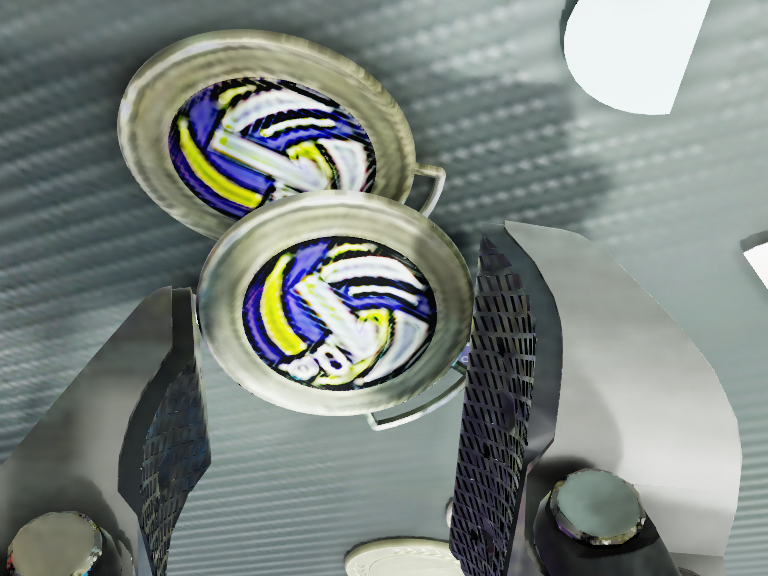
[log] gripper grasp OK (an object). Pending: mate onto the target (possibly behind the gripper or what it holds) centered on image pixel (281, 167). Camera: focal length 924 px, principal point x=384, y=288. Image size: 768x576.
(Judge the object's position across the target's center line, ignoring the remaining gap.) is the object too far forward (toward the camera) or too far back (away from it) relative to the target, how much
too far back, 18.4 mm
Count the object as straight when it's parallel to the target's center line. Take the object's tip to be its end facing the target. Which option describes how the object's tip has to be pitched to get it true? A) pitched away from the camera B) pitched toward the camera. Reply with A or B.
B
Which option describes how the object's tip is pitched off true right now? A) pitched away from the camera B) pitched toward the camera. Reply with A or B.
A
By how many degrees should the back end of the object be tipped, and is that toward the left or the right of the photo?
3°, toward the left.
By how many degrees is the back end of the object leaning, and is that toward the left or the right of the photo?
3°, toward the right.
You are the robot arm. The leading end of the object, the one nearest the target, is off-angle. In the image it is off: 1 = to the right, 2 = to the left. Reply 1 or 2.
2
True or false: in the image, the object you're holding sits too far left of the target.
False
